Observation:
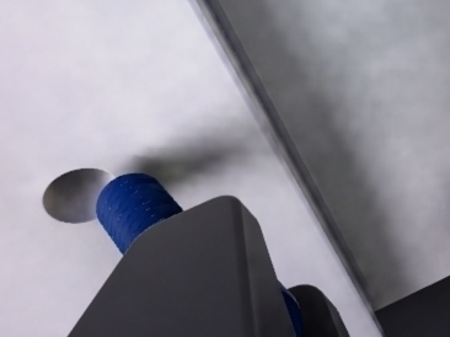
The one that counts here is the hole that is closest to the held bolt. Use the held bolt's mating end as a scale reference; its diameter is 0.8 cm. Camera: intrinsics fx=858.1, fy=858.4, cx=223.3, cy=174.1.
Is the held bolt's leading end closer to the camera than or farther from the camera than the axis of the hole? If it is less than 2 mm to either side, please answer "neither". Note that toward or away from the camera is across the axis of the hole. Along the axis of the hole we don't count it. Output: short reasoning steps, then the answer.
Leading end at (129, 201), hole at (82, 197)
Gap along the axis ≈ 3.7 mm
Pushed straight in, it lands at (122, 179)
Its miss has a component of 7.1 px closer to the camera
Scale that way ≈ 5.85 px/mm
Offset = 7.1 / 5.85 = 1.2 mm
=> neither
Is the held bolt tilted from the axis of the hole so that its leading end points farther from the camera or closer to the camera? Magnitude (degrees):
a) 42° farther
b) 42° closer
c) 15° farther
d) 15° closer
c
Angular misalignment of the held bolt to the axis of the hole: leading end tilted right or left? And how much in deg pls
Left, 12°
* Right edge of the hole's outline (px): (119, 187)
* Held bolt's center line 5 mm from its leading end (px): (145, 222)
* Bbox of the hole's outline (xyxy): [44, 169, 120, 223]
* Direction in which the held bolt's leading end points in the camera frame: [-0.45, -0.43, 0.79]
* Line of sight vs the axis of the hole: 47°
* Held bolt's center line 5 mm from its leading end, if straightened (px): (138, 233)
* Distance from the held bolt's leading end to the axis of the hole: 5.2 mm
